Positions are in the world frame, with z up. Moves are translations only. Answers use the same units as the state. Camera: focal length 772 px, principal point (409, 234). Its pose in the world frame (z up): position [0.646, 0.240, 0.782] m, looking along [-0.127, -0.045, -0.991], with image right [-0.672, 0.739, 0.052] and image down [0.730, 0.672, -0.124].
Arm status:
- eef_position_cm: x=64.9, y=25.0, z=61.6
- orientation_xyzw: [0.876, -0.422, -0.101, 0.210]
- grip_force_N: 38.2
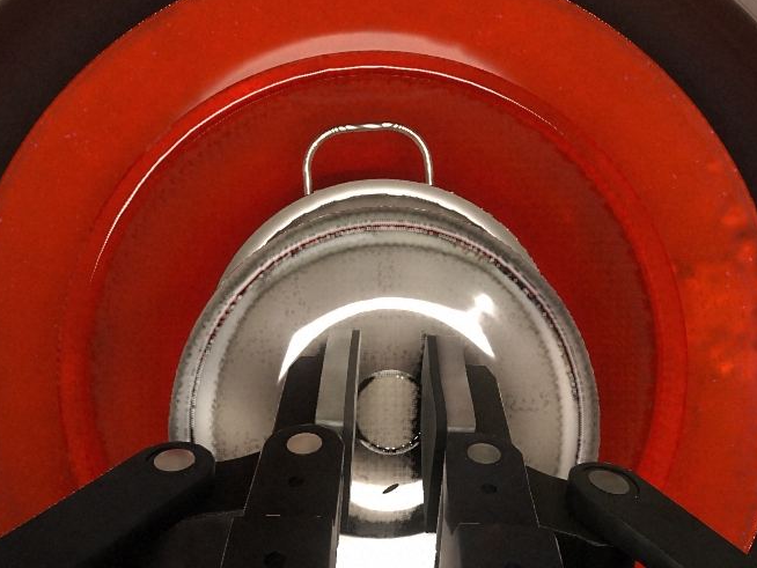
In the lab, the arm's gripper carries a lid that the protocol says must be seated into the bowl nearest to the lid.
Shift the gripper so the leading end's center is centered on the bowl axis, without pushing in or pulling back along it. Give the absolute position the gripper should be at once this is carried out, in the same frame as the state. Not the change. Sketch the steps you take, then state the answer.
Now at x=64.9, y=25.0, z=61.6
Move by x=-0.8, y=-0.9, z=0.0
x: 64.9 - 0.8 = 64.1
y: 25.0 - 0.9 = 24.1
z: 61.6 + 0.0 = 61.6
Answer: x=64.1, y=24.1, z=61.6
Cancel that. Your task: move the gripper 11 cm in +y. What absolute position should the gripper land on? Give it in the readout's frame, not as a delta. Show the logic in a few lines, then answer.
Now at x=64.9, y=25.0, z=61.6
Move by x=0.0, y=11.0, z=0.0
x: 64.9 + 0.0 = 64.9
y: 25.0 + 11.0 = 36.0
z: 61.6 + 0.0 = 61.6
Answer: x=64.9, y=36.0, z=61.6
